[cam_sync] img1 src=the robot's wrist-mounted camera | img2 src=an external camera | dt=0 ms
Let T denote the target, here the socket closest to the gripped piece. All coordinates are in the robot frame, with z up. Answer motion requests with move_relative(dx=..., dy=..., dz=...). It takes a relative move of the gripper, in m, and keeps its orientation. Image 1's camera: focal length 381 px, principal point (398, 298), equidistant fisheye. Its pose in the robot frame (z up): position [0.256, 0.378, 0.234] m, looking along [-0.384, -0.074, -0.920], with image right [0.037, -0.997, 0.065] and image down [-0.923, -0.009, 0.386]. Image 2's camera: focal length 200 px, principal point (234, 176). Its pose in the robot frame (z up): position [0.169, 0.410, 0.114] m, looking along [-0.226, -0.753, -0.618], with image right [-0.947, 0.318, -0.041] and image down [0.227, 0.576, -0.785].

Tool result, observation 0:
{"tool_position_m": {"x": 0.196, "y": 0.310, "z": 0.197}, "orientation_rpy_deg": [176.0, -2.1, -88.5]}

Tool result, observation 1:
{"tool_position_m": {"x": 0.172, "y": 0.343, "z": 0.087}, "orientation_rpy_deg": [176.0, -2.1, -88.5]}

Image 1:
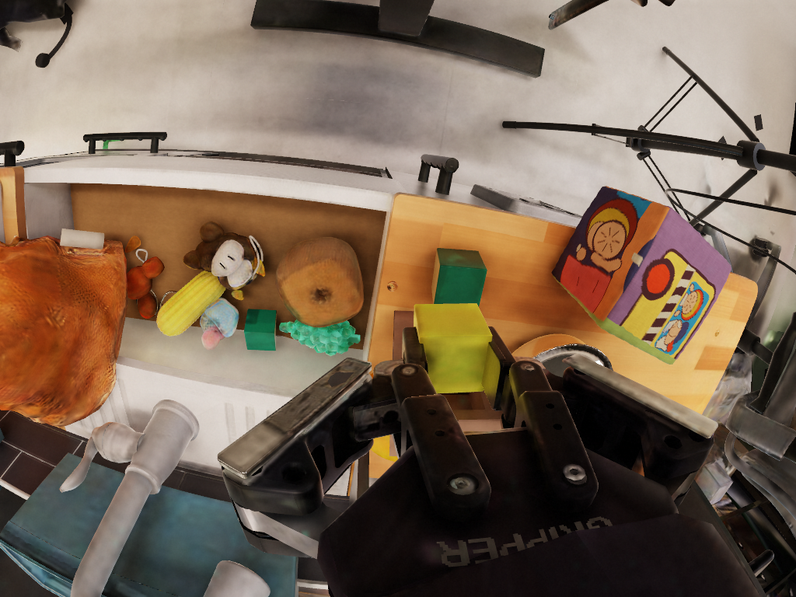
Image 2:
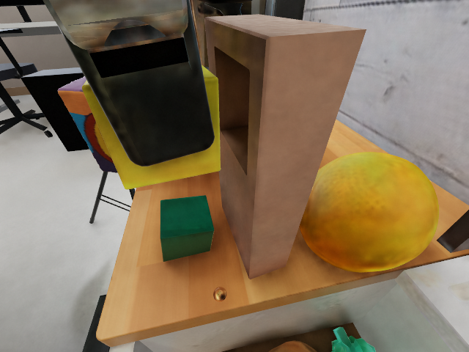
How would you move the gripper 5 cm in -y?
move_relative(dx=0.000, dy=-0.050, dz=0.000)
